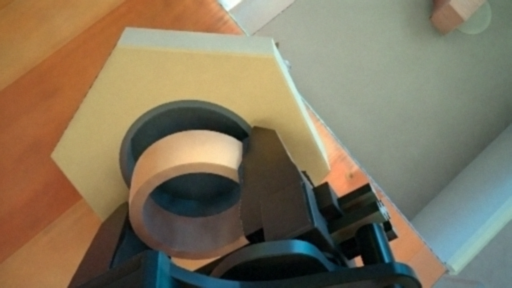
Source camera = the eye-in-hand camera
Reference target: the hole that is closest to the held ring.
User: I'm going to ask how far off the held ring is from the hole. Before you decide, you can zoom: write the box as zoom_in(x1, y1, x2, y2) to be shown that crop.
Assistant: zoom_in(60, 48, 300, 288)
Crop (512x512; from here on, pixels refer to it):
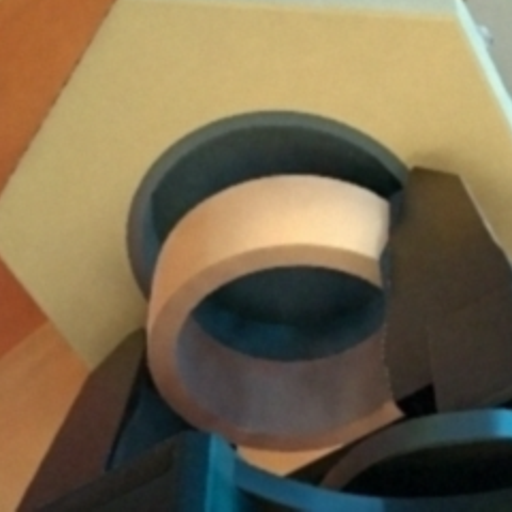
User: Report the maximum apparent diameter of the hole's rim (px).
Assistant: 281
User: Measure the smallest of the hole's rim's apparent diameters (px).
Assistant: 234
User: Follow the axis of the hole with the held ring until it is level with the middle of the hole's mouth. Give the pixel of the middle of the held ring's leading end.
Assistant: (296, 263)
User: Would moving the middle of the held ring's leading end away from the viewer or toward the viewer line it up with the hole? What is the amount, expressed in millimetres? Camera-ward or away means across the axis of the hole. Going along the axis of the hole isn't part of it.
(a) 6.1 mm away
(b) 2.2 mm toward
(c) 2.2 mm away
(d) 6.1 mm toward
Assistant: b
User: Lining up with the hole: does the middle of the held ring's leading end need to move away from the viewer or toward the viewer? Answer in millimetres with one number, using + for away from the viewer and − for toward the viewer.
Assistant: -2.2
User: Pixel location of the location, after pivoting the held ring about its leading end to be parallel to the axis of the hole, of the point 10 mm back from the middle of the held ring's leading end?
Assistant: (289, 323)
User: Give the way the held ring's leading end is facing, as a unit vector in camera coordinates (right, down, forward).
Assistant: [-0.11, -0.61, 0.78]
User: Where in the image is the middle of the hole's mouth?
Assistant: (283, 249)
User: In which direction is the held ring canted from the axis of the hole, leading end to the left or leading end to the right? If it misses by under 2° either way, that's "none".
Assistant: left
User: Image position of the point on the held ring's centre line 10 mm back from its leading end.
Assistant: (295, 330)
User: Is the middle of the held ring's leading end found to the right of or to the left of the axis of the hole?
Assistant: right
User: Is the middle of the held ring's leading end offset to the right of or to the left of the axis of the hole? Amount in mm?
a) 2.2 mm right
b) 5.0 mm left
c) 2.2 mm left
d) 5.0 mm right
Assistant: a
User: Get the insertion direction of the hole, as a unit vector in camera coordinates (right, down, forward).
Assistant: [-0.03, -0.51, 0.86]
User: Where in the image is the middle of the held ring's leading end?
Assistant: (294, 283)
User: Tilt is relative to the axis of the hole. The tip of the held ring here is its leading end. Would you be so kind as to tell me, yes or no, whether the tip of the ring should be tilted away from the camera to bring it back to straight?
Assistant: Yes
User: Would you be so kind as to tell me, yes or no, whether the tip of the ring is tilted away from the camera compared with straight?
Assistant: No
